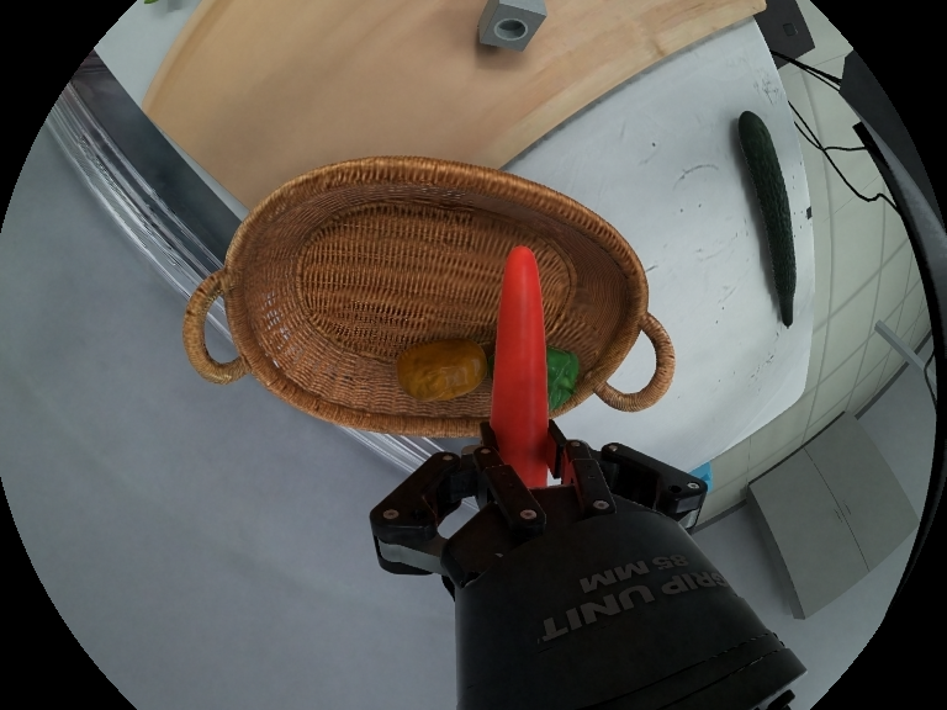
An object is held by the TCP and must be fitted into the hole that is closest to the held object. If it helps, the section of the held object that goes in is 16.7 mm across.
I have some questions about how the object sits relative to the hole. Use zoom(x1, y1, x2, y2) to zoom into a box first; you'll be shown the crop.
zoom(320, 0, 770, 450)
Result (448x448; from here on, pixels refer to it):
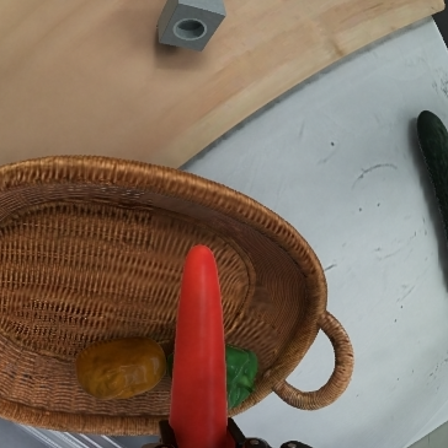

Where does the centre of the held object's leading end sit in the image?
(200, 244)

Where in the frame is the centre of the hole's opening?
(190, 29)

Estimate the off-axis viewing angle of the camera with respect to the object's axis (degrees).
86.5°

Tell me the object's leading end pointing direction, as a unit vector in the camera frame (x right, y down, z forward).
[-0.04, -0.97, -0.25]

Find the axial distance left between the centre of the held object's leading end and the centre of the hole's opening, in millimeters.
160 mm

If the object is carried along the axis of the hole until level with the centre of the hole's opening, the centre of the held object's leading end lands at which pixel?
(183, 35)

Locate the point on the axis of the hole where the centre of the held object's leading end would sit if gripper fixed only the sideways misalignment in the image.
(208, 242)

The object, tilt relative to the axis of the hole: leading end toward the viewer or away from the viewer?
Toward

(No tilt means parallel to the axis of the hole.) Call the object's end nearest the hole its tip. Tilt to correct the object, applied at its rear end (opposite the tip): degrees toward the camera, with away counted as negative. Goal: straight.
9.4°

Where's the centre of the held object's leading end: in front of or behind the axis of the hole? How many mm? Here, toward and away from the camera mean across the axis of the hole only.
Behind, 6 mm

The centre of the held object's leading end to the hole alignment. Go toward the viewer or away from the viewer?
Toward

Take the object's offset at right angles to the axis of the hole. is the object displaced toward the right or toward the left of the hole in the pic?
toward the left

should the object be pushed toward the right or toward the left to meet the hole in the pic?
toward the right
